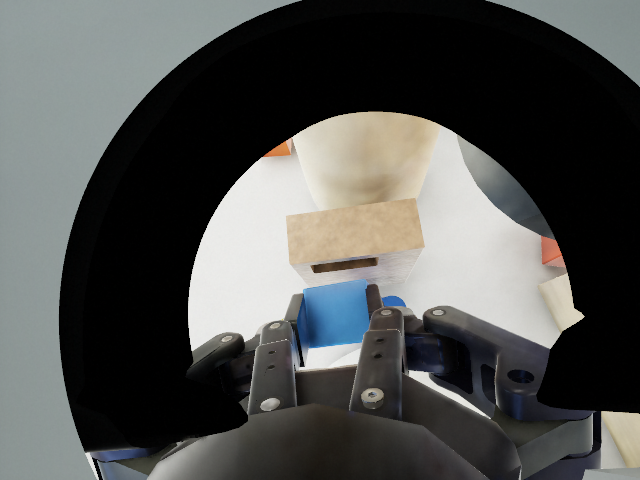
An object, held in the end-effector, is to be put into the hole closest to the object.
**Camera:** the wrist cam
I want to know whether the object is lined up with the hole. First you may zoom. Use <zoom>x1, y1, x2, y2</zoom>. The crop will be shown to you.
<zoom>250, 180, 410, 340</zoom>
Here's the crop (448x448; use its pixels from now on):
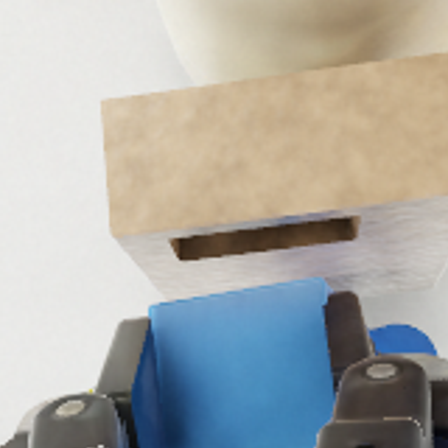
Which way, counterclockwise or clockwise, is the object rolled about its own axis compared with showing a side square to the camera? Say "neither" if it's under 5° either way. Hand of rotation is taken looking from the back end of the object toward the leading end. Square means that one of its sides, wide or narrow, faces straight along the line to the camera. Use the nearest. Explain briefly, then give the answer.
Across its leading end, its midline runs from [157, 308] to [329, 281]
Square to the camera, that would run from [154, 305] to [329, 284]
So it's rolled about 12° counterclockwise
Answer: Counterclockwise
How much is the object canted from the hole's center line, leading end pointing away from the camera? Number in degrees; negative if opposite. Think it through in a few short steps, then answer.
If it were straight, the object would be seen about 79° from end-on
It's seen about 81° from end-on
Its back end leans 81 - 79 = 2° away from the camera, so its leading end points towards the camera
Answer: -2
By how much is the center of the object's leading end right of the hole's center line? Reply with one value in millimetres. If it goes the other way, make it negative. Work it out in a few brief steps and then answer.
Leading end at [241, 294], hole at [265, 239]
Gap along the axis ≈ 11.9 mm
Pushed straight in, it lands at [234, 233]
Its miss has a component of 30.0 px left
Scale that way ≈ 5.18 px/mm
Offset = 30.0 / 5.18 = 5.8 mm
Answer: -5.8
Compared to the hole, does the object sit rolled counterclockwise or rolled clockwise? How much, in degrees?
9° counterclockwise
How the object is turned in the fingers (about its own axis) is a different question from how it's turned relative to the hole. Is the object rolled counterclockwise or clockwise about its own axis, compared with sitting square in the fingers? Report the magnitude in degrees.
8° counterclockwise
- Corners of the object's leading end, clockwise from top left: [143, 302], [322, 274], [335, 287], [170, 313]
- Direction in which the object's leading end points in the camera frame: [-0.11, -0.95, 0.29]
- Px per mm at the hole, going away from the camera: 1.2
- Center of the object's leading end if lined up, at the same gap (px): [273, 299]
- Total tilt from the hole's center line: 1°
